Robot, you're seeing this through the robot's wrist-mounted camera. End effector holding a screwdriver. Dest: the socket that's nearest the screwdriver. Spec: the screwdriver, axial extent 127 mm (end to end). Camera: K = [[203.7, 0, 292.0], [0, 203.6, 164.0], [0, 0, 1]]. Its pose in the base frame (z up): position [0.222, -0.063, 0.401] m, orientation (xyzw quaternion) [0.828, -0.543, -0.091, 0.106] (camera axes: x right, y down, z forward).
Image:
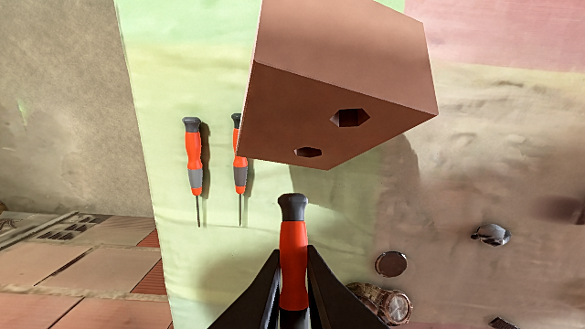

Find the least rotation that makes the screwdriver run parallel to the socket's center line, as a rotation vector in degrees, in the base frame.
[-2, 0, -4]
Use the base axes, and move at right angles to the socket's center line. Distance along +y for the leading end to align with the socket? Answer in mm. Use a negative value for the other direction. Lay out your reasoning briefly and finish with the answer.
Move right ≈ 7.8 mm, along [0.36, -0.93, 0.02]
Move to the far side ≈ 10.3 mm, along [-0.51, -0.21, -0.83]
y: 7.8 × -0.93 + 10.3 × -0.21 = -9.4 mm
Final answer: -9.4
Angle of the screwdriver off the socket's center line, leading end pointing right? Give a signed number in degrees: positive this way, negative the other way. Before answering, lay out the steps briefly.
Leading end at (292, 194)
50 mm back along its center line: (294, 297)
If it were straight, that would be at (286, 297)
The difference has a component of 7.7 px right
At about 2.07 px/mm, that's 7.7 / 2.07 = 3.7 mm
Its rear end leans asin(3.7 / 50) = 4° that way, so its leading end points left
Final answer: -4
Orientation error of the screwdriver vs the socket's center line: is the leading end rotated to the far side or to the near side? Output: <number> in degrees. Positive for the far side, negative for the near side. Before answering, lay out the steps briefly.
Leading end at (292, 194)
50 mm back along its center line: (294, 297)
If it were straight, that would be at (286, 297)
The difference has a component of 0.5 px to the far side
At about 0.67 px/mm, that's 0.5 / 0.67 = 0.7 mm
Its rear end leans asin(0.7 / 50) = 1° that way, so its leading end points to the near side
Final answer: -1
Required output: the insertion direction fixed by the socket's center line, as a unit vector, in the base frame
[0.78, 0.29, -0.55]
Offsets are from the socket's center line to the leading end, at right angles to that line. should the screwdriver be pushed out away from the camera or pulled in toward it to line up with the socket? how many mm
pushed out away from the camera, 10.3 mm
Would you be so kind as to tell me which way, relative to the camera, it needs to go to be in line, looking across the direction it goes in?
Away from the camera
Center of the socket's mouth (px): (308, 152)
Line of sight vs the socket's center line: 69 deg
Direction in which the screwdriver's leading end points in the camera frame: [-0.01, -0.96, 0.29]
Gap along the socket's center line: 28.8 mm
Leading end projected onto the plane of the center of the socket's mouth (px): (295, 145)
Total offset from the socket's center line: 12.9 mm
